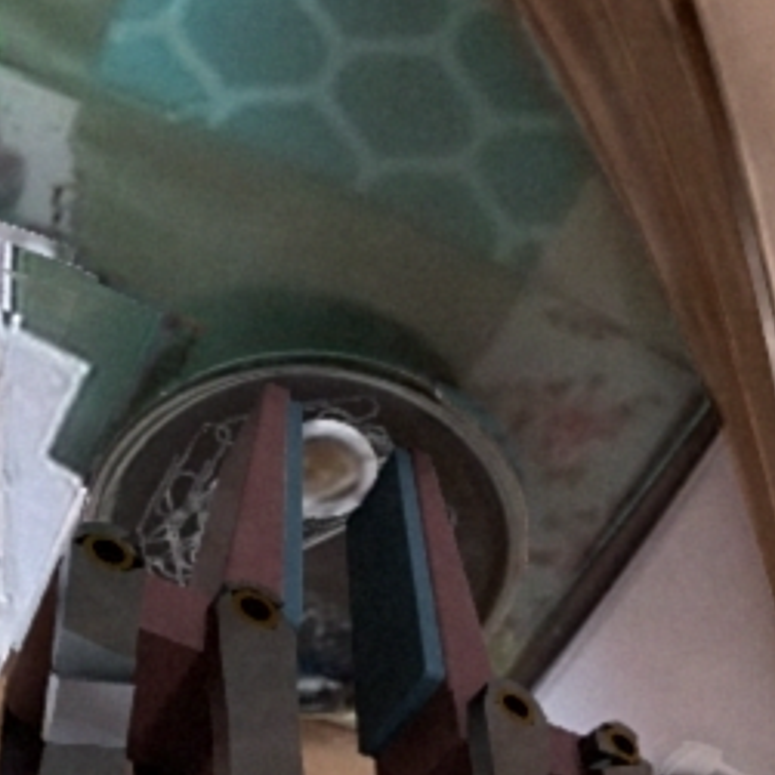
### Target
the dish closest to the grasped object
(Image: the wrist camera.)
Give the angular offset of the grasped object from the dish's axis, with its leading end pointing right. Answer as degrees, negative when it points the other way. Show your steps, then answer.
Leading end at (322, 467)
10 mm back along its center line: (322, 497)
If it were straight, that would be at (323, 497)
The difference has a component of 0.4 px left
At about 5.68 px/mm, that's 0.4 / 5.68 = 0.1 mm
Its rear end leans asin(0.1 / 10) = 1° that way, so its leading end points right
Answer: 1
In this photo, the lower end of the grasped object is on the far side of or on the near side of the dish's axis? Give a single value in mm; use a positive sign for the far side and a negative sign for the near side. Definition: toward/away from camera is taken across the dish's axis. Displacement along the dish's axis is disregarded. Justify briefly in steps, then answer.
Leading end at (322, 467), dish at (305, 563)
Gap along the axis ≈ 3.2 mm
Pushed straight in, it lands at (321, 457)
Its miss has a component of 105.5 px to the near side
Scale that way ≈ 4.21 px/mm
Offset = 105.5 / 4.21 = 25.1 mm
Answer: -25.1
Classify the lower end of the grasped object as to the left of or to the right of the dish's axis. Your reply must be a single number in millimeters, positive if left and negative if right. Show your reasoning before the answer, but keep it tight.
Leading end at (322, 467), dish at (305, 563)
Gap along the axis ≈ 3.2 mm
Pushed straight in, it lands at (321, 457)
Its miss has a component of 17.7 px right
Scale that way ≈ 5.16 px/mm
Offset = 17.7 / 5.16 = 3.4 mm
Answer: -3.4
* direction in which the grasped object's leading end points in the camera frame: [-0.02, -0.56, 0.83]
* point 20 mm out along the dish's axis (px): (306, 630)
